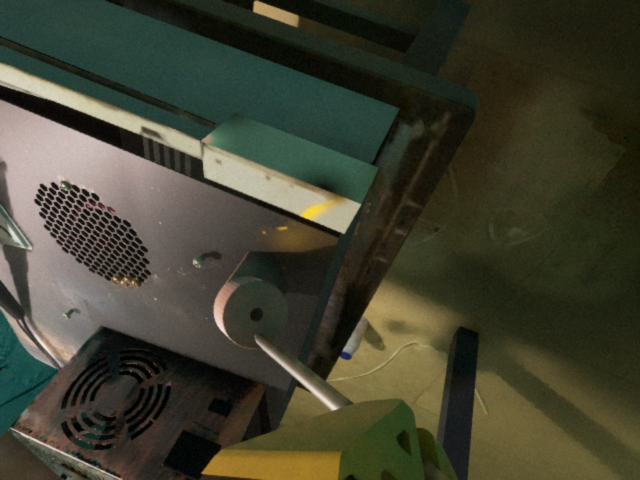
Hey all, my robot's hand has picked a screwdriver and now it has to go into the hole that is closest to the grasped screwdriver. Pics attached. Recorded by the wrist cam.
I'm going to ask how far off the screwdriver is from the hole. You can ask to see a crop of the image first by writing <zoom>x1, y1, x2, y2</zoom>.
<zoom>200, 300, 300, 400</zoom>
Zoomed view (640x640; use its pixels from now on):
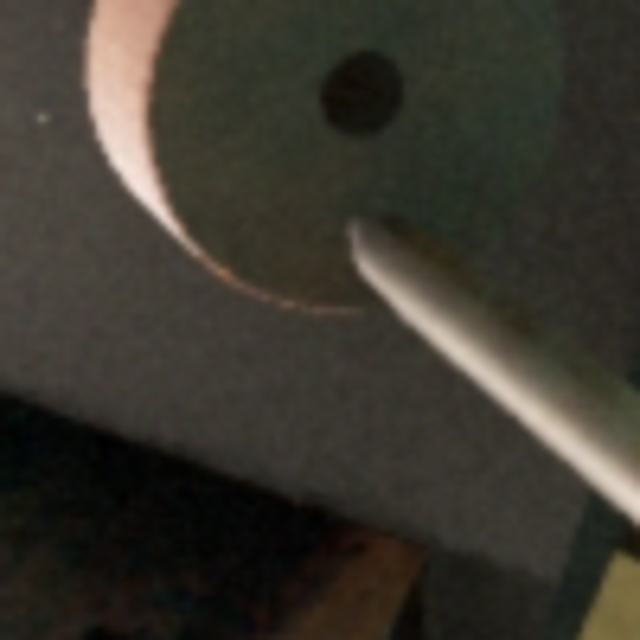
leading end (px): (359, 225)
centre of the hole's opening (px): (362, 94)
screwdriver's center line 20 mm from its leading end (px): (459, 309)
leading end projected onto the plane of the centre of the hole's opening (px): (350, 218)
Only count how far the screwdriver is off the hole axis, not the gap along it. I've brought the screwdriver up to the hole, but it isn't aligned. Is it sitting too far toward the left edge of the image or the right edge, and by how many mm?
The left edge, 0.9 mm
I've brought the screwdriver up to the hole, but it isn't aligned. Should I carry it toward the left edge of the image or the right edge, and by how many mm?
The right edge, 0.9 mm
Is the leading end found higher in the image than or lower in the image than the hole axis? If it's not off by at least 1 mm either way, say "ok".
lower
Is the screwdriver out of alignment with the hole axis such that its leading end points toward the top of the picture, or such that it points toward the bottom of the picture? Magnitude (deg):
up, 1°
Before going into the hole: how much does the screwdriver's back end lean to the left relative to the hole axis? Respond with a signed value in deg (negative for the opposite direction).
0
